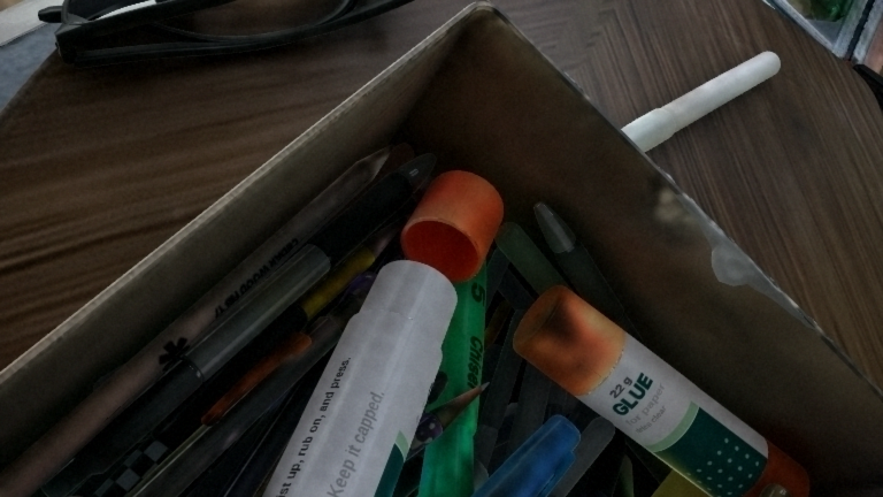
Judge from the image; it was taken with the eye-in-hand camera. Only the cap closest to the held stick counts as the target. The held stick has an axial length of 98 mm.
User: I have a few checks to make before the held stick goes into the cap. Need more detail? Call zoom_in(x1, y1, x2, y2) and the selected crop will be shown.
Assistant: zoom_in(130, 57, 570, 497)
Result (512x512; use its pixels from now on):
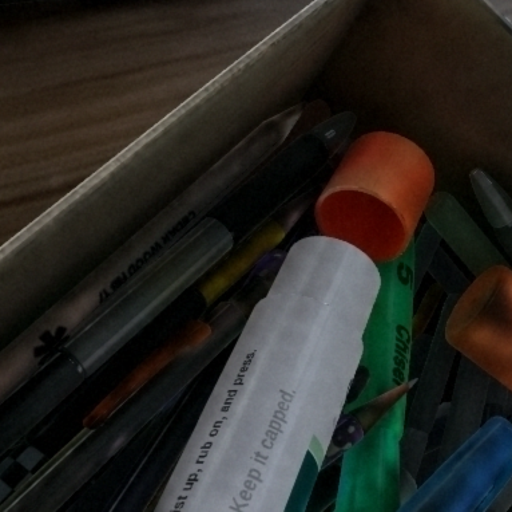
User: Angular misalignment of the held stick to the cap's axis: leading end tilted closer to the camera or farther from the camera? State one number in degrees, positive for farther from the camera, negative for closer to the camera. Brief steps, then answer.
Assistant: If it were straight, the held stick would be seen about 51° from end-on
It's seen about 51° from end-on
Its tail end leans 51 - 51 = 0°
Answer: 0
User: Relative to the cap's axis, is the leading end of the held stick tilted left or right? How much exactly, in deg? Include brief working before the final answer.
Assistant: Leading end at (333, 271)
50 mm back along its center line: (256, 451)
If it were straight, that would be at (243, 442)
The difference has a component of 15.8 px right
At about 4.98 px/mm, that's 15.8 / 4.98 = 3.2 mm
Its tail end leans asin(3.2 / 50) = 4° that way, so its leading end points left
Answer: left, 4°
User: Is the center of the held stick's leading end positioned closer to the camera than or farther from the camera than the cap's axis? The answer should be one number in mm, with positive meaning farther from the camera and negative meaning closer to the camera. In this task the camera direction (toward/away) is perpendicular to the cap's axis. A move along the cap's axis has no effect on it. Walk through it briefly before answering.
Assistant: Leading end at (333, 271), cap at (360, 226)
Gap along the axis ≈ 22.1 mm
Pushed straight in, it lands at (365, 212)
Its miss has a component of 14.3 px closer to the camera
Scale that way ≈ 2.65 px/mm
Offset = 14.3 / 2.65 = 5.4 mm
Answer: -5.4
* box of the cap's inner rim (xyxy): [318, 190, 404, 259]
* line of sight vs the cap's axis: 47°
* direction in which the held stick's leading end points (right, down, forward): [0.29, -0.68, 0.67]
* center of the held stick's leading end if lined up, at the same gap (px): (329, 285)
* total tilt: 4°
